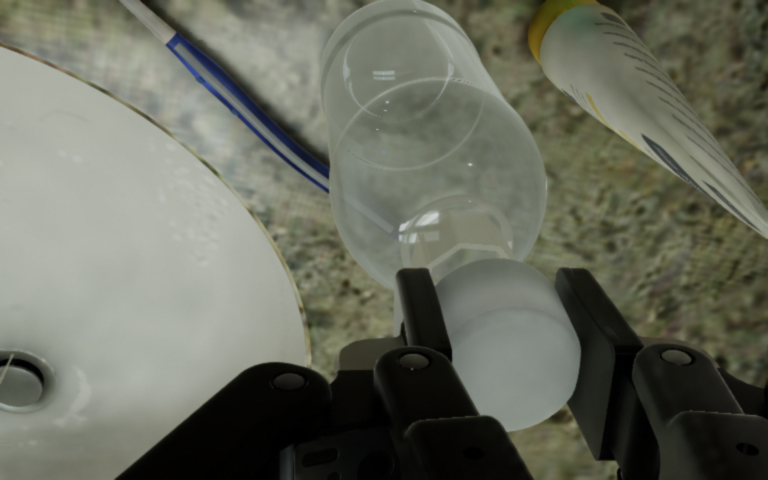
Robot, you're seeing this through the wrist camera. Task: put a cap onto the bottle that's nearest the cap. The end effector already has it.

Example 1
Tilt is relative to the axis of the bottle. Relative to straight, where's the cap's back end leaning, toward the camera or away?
It's leaning toward the camera.
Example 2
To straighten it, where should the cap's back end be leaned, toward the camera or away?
It should be leaned away from the camera.
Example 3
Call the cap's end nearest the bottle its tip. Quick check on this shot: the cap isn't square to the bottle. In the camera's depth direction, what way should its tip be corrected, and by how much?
Toward the camera, 4°
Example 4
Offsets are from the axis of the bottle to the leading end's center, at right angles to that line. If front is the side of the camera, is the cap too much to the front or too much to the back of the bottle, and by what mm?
Too much to the front, 4 mm.
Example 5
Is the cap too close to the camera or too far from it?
Too close
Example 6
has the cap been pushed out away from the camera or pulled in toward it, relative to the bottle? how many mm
pulled in toward the camera, 4 mm
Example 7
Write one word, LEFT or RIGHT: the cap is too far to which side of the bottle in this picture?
RIGHT
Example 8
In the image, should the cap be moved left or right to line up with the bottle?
Left
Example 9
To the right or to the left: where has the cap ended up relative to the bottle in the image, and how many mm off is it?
To the right, 2 mm
